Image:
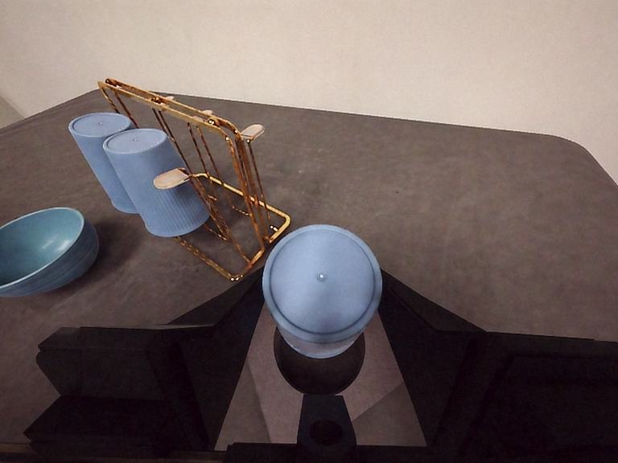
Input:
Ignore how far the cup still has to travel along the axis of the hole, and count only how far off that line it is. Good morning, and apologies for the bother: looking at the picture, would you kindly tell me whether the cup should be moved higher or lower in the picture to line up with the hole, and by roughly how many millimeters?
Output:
Lower, by 25.2 mm

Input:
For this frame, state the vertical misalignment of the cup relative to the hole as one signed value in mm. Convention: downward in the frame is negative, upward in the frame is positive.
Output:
+25.2 mm

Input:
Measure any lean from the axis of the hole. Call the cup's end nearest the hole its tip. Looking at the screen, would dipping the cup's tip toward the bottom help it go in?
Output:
Yes

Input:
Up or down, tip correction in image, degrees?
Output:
Down 10°

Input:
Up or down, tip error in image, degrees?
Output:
Up 10°
